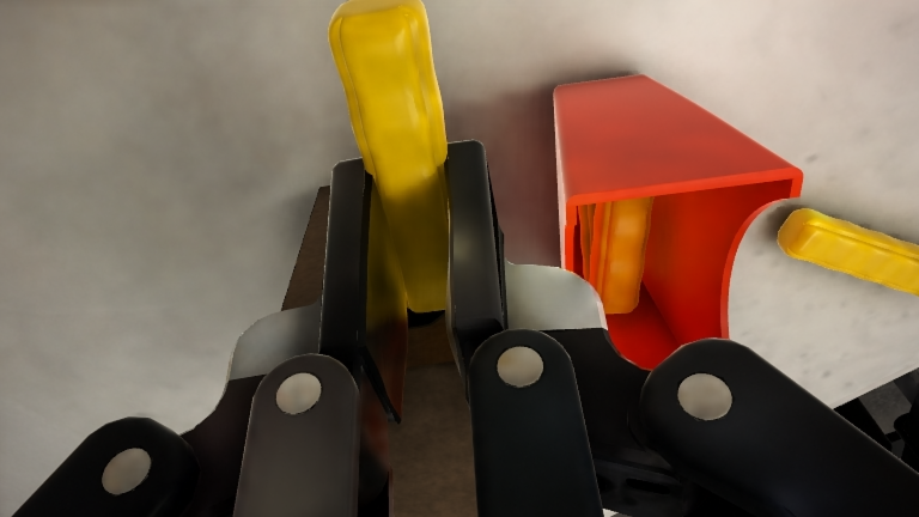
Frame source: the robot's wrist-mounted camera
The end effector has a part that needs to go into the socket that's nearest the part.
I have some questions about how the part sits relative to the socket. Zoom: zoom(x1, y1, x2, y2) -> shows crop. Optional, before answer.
zoom(280, 0, 750, 470)
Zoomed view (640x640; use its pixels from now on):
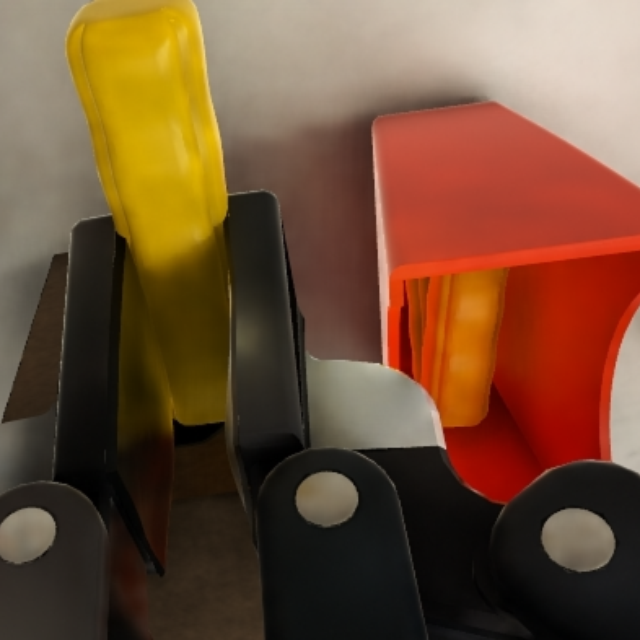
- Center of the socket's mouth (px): [176, 416]
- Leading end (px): [214, 401]
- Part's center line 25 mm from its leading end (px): [179, 245]
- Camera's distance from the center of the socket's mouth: 12.8 cm
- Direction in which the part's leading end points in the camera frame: [0.14, 0.76, 0.63]
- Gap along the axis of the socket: 5.0 mm
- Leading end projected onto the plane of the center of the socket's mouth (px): [220, 429]
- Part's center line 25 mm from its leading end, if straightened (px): [176, 236]
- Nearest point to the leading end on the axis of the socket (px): [169, 388]

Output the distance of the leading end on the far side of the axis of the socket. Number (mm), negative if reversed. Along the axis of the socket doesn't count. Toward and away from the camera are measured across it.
-5.2

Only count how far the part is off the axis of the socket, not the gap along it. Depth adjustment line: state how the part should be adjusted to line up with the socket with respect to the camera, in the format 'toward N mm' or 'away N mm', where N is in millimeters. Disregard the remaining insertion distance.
away 5.2 mm

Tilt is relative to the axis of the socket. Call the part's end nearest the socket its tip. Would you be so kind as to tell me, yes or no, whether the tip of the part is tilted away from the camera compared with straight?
Yes

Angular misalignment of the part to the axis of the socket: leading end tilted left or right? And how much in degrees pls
0 degrees

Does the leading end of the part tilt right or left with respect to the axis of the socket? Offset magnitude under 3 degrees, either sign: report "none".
none
